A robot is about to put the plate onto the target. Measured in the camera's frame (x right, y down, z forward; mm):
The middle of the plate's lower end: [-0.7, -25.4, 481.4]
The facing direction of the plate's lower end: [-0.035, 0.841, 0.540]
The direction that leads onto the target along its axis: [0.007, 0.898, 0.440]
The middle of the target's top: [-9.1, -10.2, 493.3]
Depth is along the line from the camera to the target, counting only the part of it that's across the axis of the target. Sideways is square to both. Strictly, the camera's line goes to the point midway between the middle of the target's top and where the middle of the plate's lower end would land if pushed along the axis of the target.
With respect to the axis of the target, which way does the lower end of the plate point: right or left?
left

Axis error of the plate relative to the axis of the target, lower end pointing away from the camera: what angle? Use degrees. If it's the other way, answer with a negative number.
7

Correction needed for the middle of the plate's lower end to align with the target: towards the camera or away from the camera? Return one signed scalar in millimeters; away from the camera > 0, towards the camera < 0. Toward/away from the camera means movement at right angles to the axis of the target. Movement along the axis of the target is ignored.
4.1

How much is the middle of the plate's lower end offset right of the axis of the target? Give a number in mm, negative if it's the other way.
8.5
